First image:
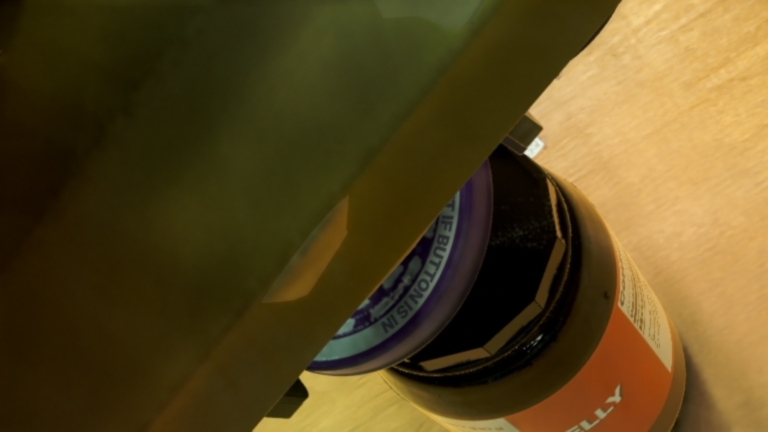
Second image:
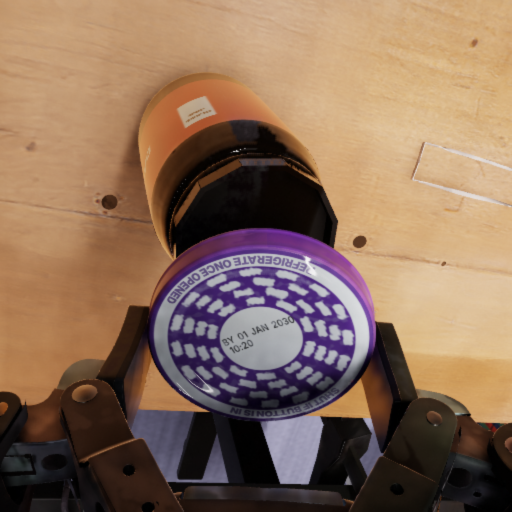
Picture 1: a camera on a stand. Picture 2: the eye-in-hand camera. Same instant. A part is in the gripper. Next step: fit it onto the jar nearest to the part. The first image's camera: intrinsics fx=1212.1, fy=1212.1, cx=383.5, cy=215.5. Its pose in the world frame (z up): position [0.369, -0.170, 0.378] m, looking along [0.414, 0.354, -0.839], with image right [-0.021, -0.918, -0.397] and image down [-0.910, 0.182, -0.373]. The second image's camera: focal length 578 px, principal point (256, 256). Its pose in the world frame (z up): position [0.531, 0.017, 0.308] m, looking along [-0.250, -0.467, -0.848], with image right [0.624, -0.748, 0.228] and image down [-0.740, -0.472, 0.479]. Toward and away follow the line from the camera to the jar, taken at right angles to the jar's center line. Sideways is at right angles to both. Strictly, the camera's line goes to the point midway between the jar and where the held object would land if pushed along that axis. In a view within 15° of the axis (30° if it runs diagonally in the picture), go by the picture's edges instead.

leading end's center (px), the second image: (261, 324)
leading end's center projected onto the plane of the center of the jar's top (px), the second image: (234, 258)
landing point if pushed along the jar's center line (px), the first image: (421, 278)
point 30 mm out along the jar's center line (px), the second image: (280, 287)
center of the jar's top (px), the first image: (434, 239)
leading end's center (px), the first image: (348, 213)
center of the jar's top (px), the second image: (258, 243)
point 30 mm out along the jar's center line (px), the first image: (384, 189)

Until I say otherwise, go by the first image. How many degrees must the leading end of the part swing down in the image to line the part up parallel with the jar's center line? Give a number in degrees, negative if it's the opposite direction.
+14

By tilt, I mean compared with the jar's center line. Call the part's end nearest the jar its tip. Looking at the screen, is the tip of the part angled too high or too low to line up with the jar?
Too high
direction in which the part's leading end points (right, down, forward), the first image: [0.52, 0.16, 0.84]

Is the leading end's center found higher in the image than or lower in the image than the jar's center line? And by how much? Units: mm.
8.9 mm lower

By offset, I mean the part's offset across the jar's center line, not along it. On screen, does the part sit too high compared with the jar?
No

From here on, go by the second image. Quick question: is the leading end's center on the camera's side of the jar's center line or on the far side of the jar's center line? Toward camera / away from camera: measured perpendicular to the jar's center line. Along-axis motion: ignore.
far side

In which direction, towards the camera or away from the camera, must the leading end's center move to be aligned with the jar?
towards
